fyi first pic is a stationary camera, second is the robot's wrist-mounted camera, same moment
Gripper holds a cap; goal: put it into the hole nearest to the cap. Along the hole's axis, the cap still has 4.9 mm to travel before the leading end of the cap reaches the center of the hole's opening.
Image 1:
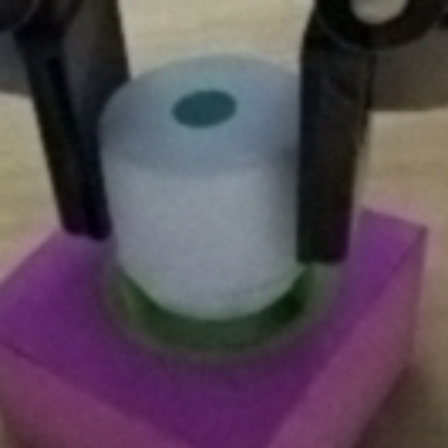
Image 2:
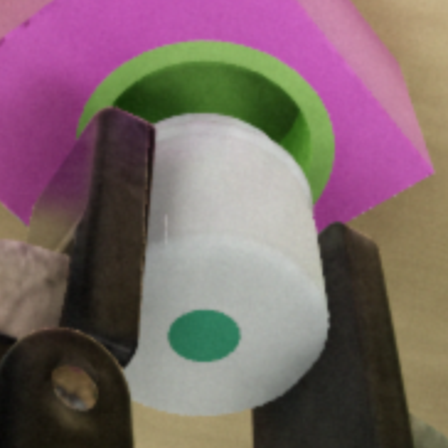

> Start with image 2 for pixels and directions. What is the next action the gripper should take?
Move the cap 2.3 mm toward the camera. Then push it straight in.
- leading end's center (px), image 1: (215, 259)
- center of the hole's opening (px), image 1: (216, 271)
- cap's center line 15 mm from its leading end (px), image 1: (210, 186)
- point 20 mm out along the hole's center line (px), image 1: (205, 176)
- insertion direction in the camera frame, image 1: [0.23, 0.72, 0.66]
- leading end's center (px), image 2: (201, 186)
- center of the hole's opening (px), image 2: (204, 154)
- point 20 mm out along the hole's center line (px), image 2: (203, 244)
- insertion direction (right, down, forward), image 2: [0.01, -0.51, 0.86]
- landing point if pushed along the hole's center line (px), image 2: (201, 166)
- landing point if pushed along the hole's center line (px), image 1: (218, 281)
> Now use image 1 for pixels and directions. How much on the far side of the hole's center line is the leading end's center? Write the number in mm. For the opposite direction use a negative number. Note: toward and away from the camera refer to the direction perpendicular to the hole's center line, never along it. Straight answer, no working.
-2.3
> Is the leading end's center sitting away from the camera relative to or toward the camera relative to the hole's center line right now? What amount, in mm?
toward, 2.3 mm
